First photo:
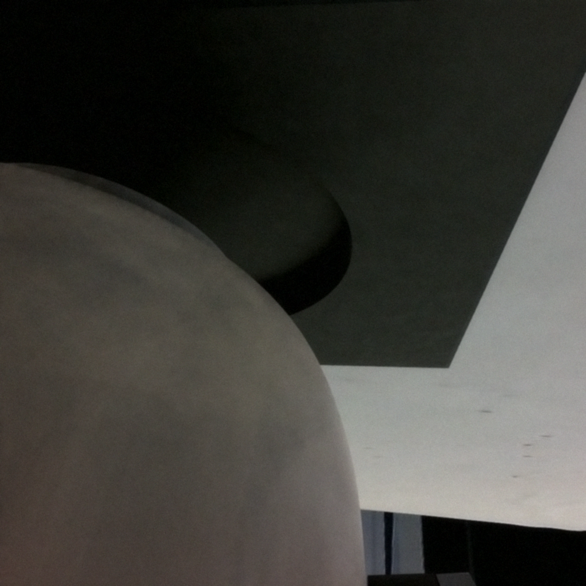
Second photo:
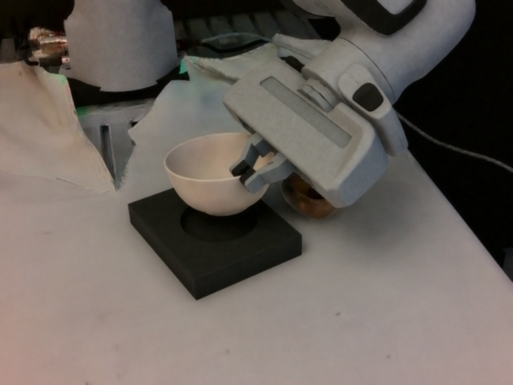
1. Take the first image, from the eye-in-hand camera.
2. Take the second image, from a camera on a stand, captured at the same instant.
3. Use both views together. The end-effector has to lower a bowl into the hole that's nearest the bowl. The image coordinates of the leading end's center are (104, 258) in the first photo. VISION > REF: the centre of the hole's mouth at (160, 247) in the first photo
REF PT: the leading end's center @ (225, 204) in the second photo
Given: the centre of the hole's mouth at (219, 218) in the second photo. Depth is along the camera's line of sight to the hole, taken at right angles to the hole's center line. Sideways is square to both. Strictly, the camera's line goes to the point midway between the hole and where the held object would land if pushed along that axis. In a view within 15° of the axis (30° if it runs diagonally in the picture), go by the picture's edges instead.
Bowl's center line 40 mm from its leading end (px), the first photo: (15, 468)
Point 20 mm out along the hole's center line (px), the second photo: (218, 203)
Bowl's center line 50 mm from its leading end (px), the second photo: (220, 162)
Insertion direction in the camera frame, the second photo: [0.02, 0.83, 0.56]
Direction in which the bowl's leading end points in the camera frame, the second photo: [0.08, 0.88, 0.46]
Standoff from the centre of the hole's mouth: 11 mm
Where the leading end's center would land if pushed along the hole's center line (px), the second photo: (226, 211)
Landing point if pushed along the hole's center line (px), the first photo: (115, 213)
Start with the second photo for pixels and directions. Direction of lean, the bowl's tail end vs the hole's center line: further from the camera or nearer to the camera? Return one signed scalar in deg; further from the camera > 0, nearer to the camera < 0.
7
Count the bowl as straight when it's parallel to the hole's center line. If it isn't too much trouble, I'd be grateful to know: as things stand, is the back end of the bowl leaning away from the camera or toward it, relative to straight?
Away
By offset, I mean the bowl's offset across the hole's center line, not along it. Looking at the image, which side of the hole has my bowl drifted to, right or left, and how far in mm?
Right, 8 mm
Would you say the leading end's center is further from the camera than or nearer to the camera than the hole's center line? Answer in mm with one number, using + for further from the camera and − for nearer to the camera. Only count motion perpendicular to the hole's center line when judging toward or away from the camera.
11
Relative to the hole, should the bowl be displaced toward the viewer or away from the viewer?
Toward the viewer
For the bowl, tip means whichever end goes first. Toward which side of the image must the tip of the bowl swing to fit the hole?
Left
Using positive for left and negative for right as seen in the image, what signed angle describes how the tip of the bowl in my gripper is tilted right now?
-3°
